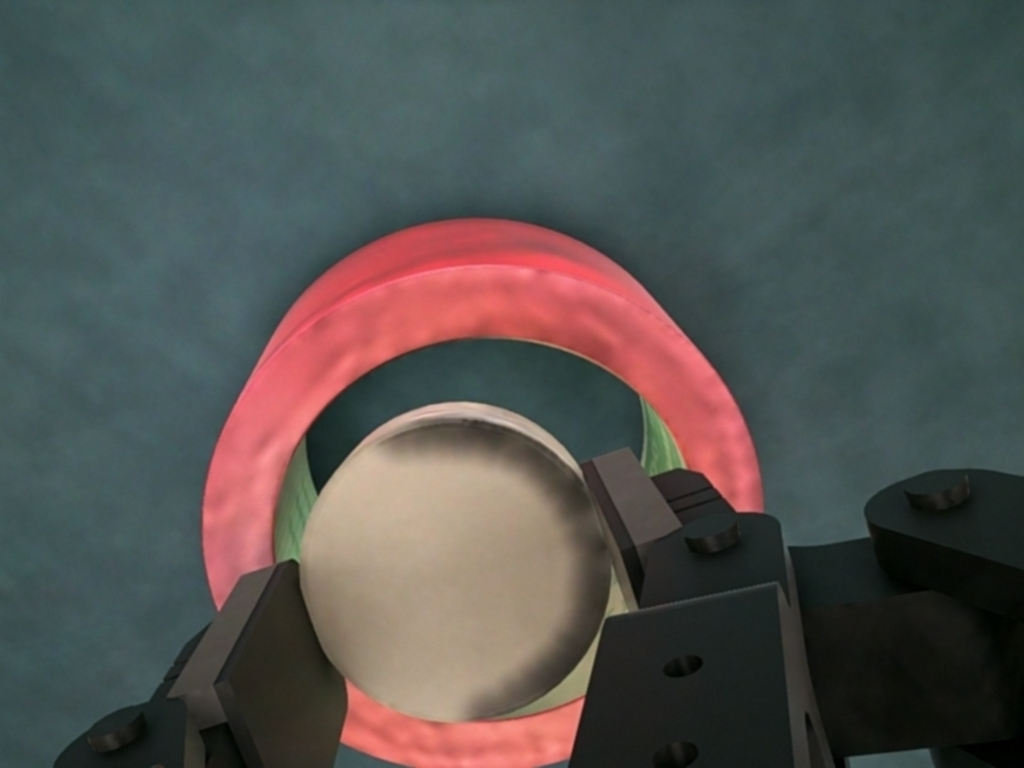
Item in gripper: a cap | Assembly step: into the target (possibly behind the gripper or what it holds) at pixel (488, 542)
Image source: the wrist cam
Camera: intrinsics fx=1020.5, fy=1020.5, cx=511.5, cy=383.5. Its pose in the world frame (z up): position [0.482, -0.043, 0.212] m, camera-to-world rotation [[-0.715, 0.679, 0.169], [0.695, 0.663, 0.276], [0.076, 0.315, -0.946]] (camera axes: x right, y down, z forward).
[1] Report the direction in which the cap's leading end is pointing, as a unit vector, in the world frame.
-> [0.11, 0.20, -0.97]
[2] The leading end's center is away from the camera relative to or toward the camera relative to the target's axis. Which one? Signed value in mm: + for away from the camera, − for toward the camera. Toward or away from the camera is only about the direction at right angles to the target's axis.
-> -15
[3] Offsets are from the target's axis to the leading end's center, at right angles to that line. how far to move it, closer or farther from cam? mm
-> farther, 15 mm
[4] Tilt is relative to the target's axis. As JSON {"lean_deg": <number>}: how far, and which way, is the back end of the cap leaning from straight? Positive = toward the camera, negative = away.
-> {"lean_deg": 13}
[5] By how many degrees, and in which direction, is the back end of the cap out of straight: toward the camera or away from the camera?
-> 13°, toward the camera
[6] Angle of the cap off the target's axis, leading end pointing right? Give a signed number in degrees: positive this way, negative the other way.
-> 3
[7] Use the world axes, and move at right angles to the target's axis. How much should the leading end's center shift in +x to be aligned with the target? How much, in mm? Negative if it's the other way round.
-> 7
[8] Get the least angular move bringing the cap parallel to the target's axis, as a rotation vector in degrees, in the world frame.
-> [-11, 6, 0]
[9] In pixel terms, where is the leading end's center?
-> [460, 538]
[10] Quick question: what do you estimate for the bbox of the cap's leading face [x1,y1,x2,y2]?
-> [322, 401, 598, 672]
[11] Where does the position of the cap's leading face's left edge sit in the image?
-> [322, 550]
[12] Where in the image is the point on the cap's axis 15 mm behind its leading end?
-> [456, 567]
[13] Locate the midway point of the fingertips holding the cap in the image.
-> [461, 592]
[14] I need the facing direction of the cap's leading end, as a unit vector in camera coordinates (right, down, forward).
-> [-0.01, -0.10, 0.99]
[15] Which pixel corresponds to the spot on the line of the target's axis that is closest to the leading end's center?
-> [498, 627]
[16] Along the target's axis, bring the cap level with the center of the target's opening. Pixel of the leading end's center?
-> [456, 464]
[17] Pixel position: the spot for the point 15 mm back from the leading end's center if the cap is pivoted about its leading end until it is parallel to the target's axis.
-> [464, 590]
